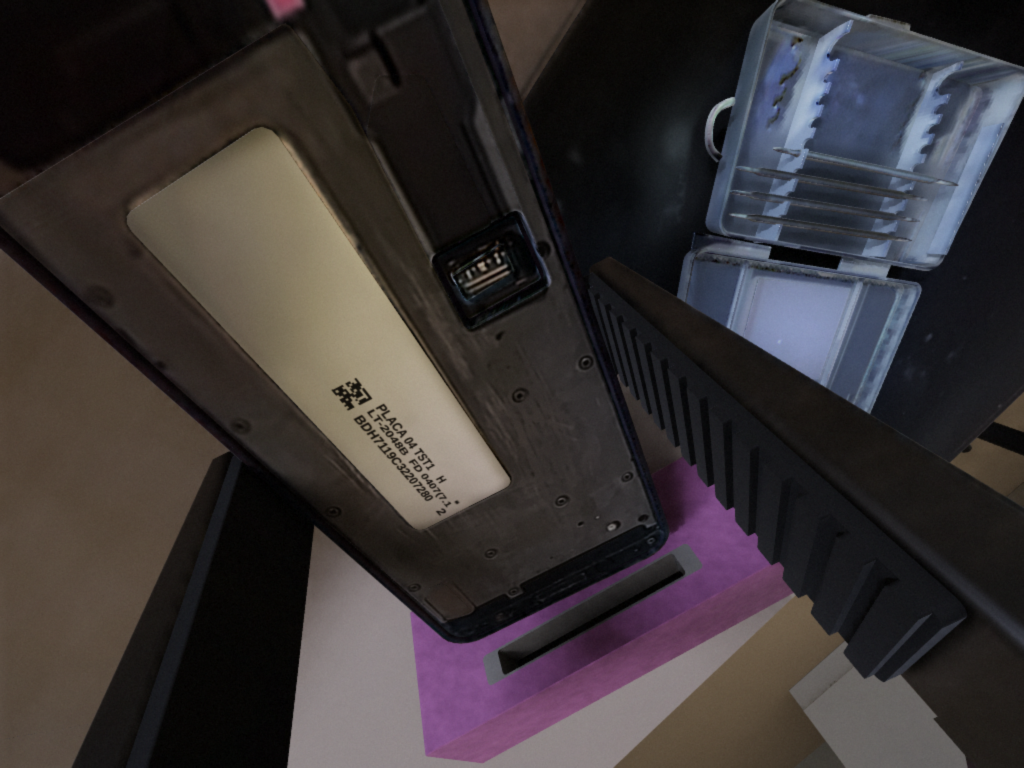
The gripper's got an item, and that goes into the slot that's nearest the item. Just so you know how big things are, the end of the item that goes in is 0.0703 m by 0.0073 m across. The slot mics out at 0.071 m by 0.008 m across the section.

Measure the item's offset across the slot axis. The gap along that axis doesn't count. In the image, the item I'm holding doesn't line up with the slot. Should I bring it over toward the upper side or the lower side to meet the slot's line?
upper

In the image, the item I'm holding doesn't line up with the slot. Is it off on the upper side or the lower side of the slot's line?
lower

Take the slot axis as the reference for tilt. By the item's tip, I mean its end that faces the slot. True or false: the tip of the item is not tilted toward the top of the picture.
True

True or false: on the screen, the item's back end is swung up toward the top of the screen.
True

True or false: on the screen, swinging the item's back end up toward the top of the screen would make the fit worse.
True

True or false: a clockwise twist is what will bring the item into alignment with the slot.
False

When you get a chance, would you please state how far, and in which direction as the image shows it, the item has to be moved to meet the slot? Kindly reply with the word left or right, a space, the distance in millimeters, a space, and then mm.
left 0.8 mm

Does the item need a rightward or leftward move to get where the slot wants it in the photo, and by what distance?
Leftward, 0.8 mm

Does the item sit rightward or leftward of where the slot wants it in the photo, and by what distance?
Rightward, 0.8 mm
